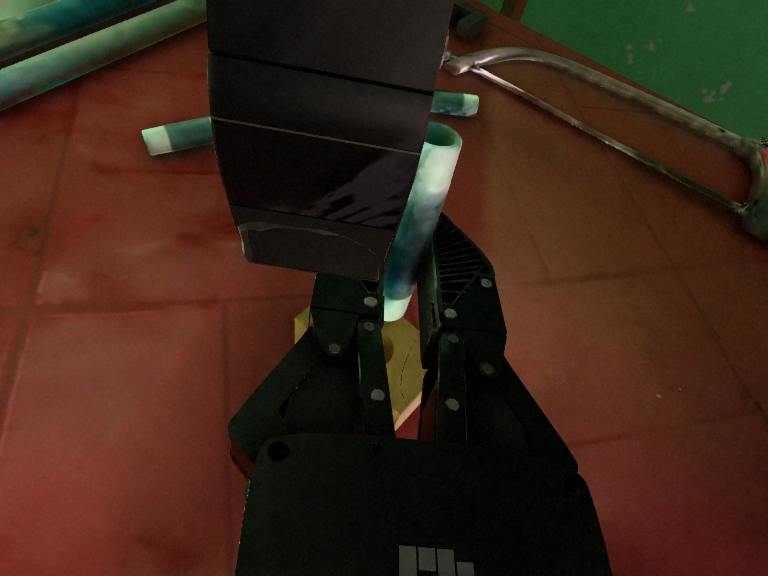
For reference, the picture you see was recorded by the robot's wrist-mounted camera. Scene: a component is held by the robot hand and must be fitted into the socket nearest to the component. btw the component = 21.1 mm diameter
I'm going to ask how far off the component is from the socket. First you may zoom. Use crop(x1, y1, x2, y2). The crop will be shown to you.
crop(290, 160, 560, 430)
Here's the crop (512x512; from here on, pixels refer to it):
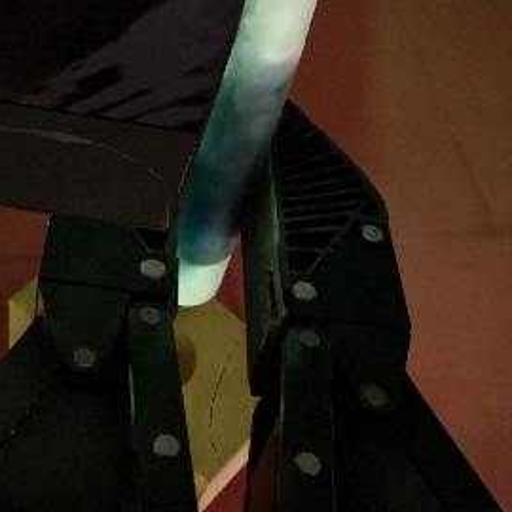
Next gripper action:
Tilt the component's rear end 9.8° to the near side, pivoting on its bottom. Shift the component 6.4 mm to the near side. Then slide it straight in.
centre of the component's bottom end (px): (181, 277)
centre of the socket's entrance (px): (157, 356)
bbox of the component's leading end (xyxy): [143, 249, 218, 307]
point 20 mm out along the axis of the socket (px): (167, 323)
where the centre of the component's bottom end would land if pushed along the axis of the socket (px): (163, 337)
